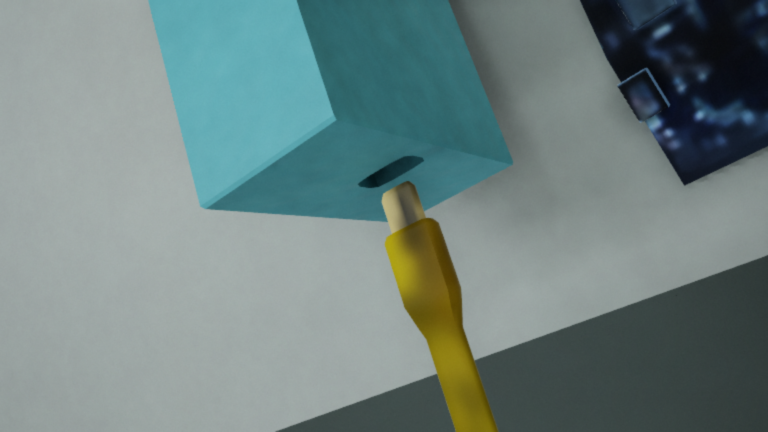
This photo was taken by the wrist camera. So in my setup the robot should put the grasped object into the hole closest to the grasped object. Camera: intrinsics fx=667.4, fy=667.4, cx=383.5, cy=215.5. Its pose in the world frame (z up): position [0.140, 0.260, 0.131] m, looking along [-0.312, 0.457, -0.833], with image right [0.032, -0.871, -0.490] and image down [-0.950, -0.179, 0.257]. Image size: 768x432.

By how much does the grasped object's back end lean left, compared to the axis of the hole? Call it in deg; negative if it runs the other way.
1
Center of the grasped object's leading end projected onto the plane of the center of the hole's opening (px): (387, 163)
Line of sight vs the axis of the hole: 71°
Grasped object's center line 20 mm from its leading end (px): (435, 307)

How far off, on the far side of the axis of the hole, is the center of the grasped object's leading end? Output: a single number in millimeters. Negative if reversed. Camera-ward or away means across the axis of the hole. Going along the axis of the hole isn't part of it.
-4.8

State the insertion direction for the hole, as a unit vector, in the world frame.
[0.77, 0.56, -0.31]
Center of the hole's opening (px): (390, 172)

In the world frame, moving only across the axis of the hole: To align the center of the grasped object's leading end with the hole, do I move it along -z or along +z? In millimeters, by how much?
3.7 mm -z
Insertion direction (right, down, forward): [-0.30, -0.91, 0.28]

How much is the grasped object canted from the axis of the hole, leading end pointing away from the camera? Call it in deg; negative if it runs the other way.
0
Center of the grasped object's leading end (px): (396, 188)

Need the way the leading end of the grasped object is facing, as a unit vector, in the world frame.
[0.77, 0.55, -0.33]
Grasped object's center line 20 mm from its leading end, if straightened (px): (437, 307)
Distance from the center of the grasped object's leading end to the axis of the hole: 4.8 mm
